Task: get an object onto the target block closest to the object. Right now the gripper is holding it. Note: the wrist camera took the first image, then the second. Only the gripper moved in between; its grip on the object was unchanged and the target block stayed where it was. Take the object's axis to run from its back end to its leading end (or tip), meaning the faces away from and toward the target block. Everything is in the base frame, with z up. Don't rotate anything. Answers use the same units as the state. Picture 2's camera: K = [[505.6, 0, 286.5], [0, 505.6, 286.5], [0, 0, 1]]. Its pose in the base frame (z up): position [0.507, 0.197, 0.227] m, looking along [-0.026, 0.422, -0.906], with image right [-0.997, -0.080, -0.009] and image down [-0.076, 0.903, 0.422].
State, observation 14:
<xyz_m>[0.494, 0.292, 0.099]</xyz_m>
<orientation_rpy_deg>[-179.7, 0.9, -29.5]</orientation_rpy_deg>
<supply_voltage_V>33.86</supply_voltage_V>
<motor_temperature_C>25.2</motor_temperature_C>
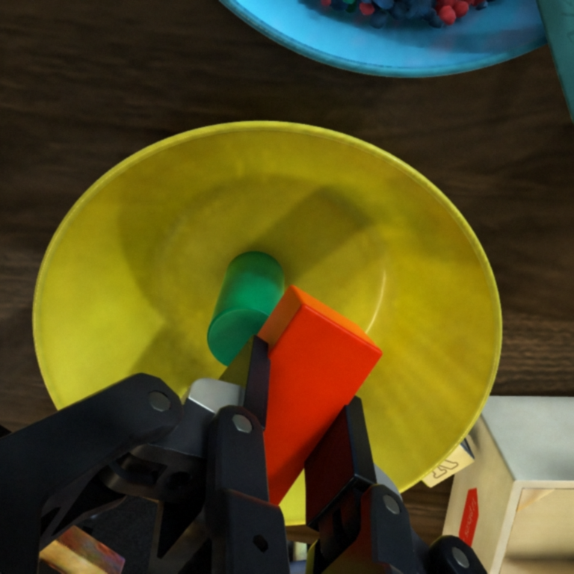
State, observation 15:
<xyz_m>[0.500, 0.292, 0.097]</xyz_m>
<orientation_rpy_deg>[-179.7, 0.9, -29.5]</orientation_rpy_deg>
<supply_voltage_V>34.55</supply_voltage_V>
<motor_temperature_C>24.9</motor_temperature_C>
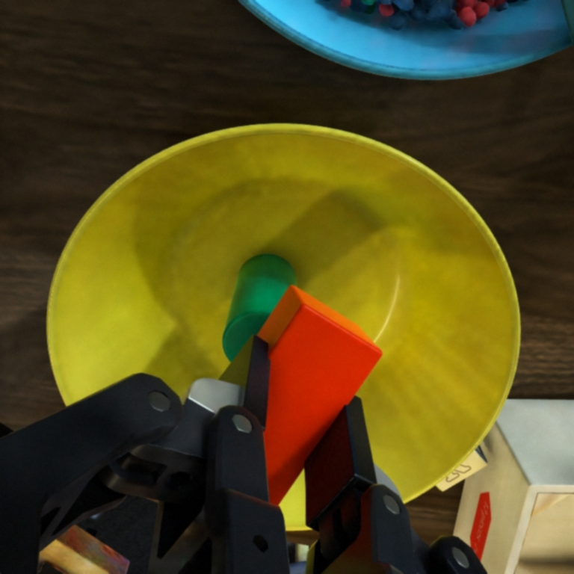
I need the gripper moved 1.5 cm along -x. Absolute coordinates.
[0.485, 0.292, 0.097]
